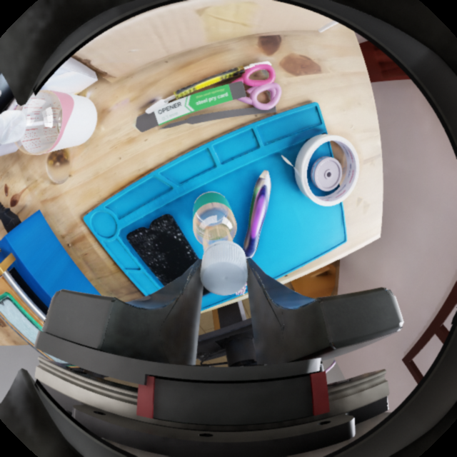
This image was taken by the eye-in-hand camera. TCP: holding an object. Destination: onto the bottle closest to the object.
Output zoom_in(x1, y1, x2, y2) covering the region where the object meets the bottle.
zoom_in(160, 180, 260, 280)
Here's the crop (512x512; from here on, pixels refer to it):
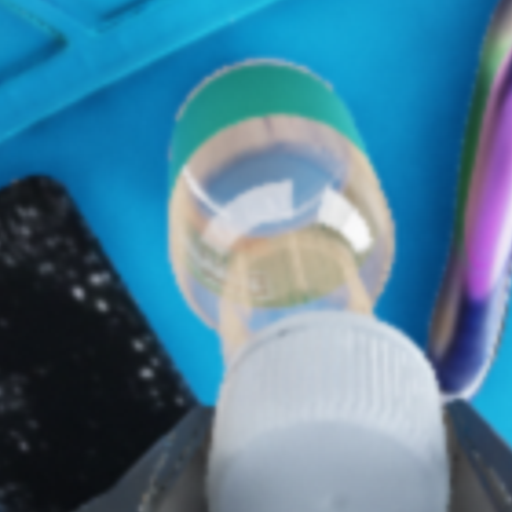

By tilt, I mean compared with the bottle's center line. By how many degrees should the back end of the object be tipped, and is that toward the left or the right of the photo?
8°, toward the right.

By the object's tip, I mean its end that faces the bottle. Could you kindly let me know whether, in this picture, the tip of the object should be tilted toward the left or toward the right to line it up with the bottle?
The tip should be tilted toward the left.

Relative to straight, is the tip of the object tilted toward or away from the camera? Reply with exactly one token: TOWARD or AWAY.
AWAY

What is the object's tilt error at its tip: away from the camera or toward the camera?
The tip is off by 3° away from the camera.

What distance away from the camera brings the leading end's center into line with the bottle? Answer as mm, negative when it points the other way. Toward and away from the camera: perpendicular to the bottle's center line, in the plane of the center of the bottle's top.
4.7

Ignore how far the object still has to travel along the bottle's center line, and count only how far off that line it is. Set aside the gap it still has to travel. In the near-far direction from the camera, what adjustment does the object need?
Move it farther from the camera.

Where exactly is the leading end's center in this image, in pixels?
[329, 405]

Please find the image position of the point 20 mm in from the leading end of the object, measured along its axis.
[327, 492]

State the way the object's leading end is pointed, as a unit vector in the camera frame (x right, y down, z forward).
[-0.01, -0.43, 0.90]

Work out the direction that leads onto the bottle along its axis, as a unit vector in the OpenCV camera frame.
[-0.15, -0.45, 0.88]

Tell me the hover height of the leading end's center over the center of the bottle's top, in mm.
20.8 mm

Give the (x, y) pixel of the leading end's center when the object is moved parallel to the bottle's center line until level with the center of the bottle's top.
[312, 331]

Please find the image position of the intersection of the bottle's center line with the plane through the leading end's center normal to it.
[320, 433]

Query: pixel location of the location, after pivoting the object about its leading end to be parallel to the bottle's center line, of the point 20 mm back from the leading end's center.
[349, 494]
